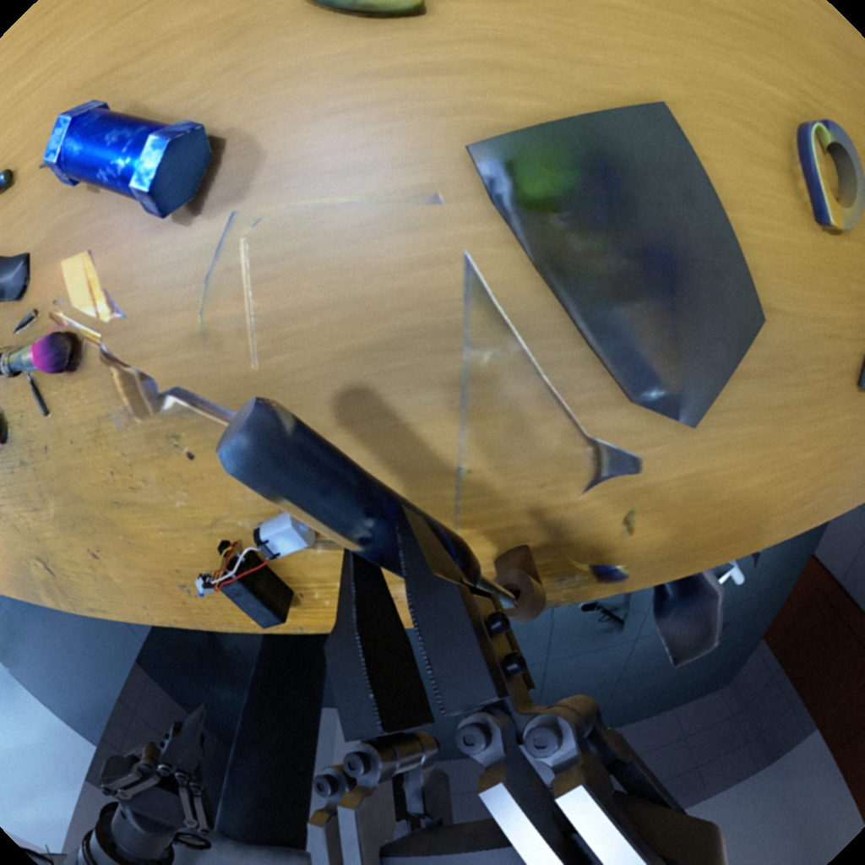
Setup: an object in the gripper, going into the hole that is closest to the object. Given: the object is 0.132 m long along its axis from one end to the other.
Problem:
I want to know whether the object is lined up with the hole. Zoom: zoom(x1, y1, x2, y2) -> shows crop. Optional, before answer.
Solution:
zoom(470, 560, 570, 660)
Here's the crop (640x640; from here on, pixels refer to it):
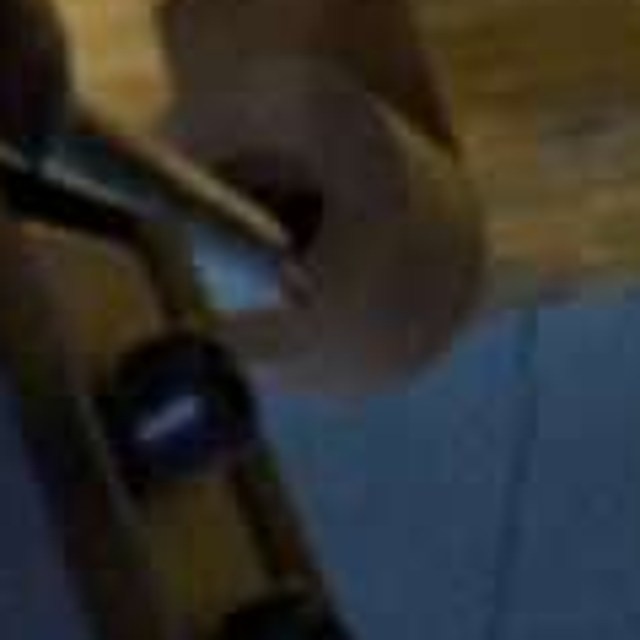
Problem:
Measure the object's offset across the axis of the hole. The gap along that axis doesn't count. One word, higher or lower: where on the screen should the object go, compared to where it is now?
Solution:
higher
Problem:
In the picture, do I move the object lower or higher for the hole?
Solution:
Move it higher in the picture.
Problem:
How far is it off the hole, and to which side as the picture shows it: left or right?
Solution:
3.8 mm to the right
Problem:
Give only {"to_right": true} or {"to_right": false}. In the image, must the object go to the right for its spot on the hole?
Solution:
{"to_right": false}
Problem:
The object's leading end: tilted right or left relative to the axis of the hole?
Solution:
Right
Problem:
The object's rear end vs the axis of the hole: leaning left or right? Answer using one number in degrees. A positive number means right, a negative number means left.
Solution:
-9
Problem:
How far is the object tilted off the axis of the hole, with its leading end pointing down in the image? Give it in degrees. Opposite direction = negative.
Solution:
7
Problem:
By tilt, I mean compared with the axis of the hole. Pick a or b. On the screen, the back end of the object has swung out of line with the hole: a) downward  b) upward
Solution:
b
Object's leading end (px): (305, 298)
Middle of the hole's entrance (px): (257, 208)
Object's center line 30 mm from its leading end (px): (62, 161)
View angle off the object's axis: 33°
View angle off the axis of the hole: 23°
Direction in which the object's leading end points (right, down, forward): [0.62, 0.57, 0.54]
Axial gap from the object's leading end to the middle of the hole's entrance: 2.4 mm
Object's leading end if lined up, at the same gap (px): (245, 201)
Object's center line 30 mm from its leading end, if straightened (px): (137, 210)
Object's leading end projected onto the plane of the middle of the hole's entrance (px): (317, 304)
